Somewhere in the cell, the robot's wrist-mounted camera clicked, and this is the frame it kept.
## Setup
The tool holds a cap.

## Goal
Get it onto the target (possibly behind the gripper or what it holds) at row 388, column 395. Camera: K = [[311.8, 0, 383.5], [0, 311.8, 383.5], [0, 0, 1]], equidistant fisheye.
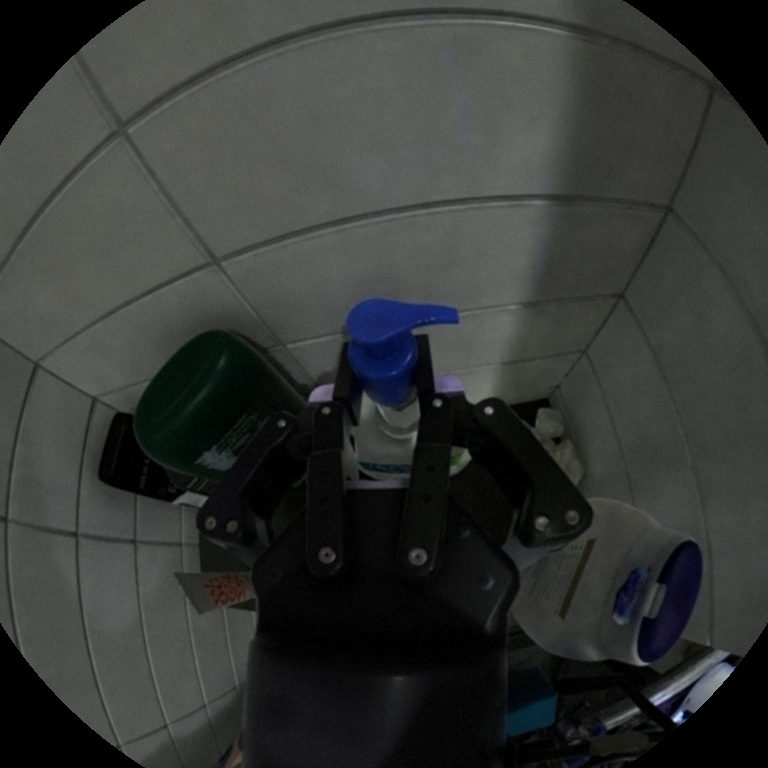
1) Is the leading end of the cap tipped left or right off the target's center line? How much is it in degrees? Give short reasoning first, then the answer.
Leading end at [390, 378]
50 mm back along its center line: [373, 320]
If it were straight, that would be at [371, 319]
The difference has a component of 1.7 px right
At about 2.73 px/mm, that's 1.7 / 2.73 = 0.6 mm
Its tail end leans asin(0.6 / 50) = 1° that way, so its leading end points left
So: 1° left
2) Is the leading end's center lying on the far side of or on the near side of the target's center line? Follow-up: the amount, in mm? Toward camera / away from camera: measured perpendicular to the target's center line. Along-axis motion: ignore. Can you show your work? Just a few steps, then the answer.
Leading end at [390, 378], target at [395, 388]
Gap along the axis ≈ 3.0 mm
Pushed straight on, it lands at [391, 380]
Its miss has a component of 9.2 px to the far side
Scale that way ≈ 1.76 px/mm
Offset = 9.2 / 1.76 = 5.2 mm
So: 5.2 mm to the far side
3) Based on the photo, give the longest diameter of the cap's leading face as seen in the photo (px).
59
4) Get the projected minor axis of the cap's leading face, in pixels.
54
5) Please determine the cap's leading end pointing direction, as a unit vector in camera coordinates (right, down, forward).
[0.15, 0.41, 0.90]
